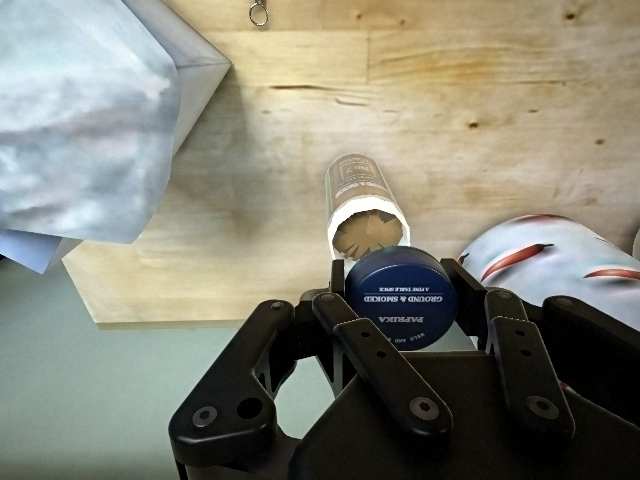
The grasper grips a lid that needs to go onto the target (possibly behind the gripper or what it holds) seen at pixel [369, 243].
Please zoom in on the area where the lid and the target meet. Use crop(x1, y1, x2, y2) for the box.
crop(270, 130, 470, 330)
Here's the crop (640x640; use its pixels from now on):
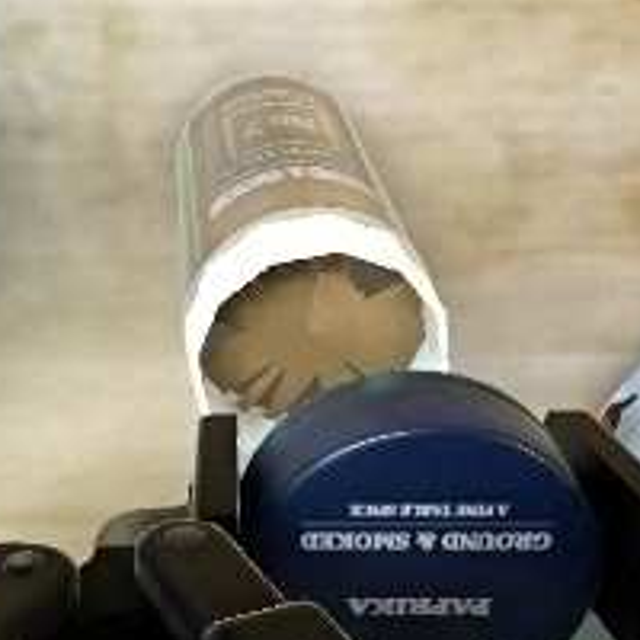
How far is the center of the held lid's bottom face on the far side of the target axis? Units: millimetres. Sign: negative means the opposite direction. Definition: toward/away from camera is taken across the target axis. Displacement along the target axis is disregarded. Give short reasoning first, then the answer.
Leading end at (400, 518), target at (319, 363)
Gap along the axis ≈ 29.0 mm
Pushed straight on, it lands at (364, 413)
Its miss has a component of 60.9 px to the far side
Scale that way ≈ 4.66 px/mm
Offset = 60.9 / 4.66 = 13.1 mm
So: +13.1
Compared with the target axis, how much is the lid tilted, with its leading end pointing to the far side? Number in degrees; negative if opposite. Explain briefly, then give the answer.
Leading end at (400, 518)
10 mm back along its center line: (412, 557)
If it were straight, that would be at (414, 563)
The difference has a component of 5.7 px to the near side
At about 5.03 px/mm, that's 5.7 / 5.03 = 1.1 mm
Its back end leans asin(1.1 / 10) = 6° that way, so its leading end points to the far side
So: +6
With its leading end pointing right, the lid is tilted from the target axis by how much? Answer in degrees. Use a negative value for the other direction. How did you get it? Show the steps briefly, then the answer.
Leading end at (400, 518)
10 mm back along its center line: (412, 557)
If it were straight, that would be at (414, 563)
The difference has a component of 0.7 px left
At about 6.93 px/mm, that's 0.7 / 6.93 = 0.1 mm
Its back end leans asin(0.1 / 10) = 1° that way, so its leading end points right
So: +1
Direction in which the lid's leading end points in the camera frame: [0.03, -0.42, 0.91]
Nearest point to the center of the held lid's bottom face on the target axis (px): (349, 464)
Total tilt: 7°
